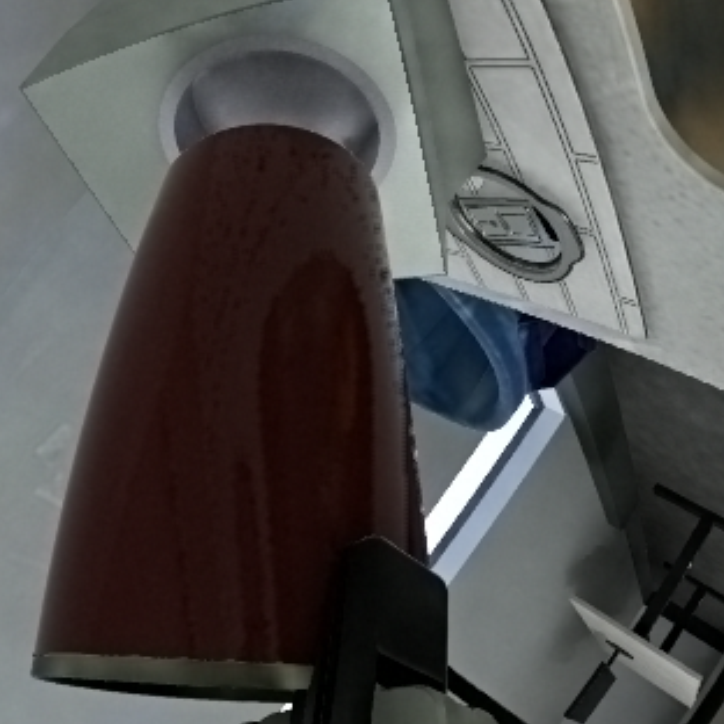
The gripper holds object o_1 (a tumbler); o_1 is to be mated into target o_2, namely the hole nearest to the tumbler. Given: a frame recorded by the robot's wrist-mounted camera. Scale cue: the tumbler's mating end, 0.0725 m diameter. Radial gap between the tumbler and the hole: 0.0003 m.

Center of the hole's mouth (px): [275, 139]
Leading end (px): [269, 208]
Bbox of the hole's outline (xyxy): [174, 49, 379, 213]
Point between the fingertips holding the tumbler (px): [382, 568]
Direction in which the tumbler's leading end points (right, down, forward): [0.00, -0.92, 0.40]
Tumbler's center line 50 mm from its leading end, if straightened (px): [240, 332]
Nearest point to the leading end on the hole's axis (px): [256, 204]
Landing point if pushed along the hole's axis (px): [286, 142]
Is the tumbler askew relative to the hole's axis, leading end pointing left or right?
Left
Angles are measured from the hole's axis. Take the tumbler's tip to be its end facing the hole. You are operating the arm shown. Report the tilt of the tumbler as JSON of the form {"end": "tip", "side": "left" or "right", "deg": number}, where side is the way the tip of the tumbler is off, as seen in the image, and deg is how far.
{"end": "tip", "side": "left", "deg": 5}
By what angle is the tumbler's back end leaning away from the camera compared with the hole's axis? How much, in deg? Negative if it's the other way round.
0
